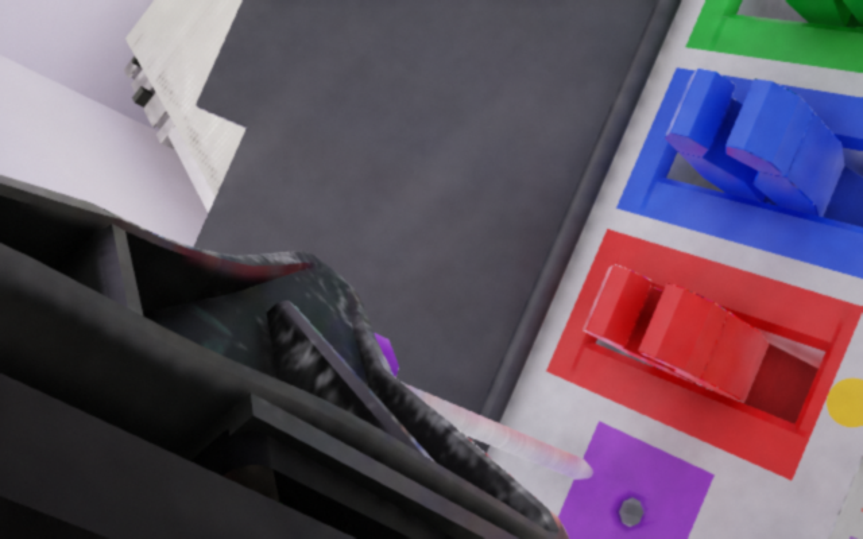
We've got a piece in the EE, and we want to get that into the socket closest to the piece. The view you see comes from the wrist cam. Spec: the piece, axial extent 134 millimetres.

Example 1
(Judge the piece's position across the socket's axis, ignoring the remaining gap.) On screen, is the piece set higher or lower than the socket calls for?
higher
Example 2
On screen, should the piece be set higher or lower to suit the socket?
lower
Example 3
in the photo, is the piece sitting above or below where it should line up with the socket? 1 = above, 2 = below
1
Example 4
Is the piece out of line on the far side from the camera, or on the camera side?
On the far side from the camera, 2.7 mm.
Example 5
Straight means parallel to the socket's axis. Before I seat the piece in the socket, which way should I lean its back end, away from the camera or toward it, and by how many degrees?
Toward the camera, by 8 degrees.
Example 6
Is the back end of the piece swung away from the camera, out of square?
Yes
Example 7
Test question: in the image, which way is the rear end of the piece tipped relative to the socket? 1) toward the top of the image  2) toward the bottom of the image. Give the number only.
1
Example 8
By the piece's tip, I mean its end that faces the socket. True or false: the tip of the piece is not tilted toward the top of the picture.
True
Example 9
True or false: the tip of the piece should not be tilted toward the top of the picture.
False
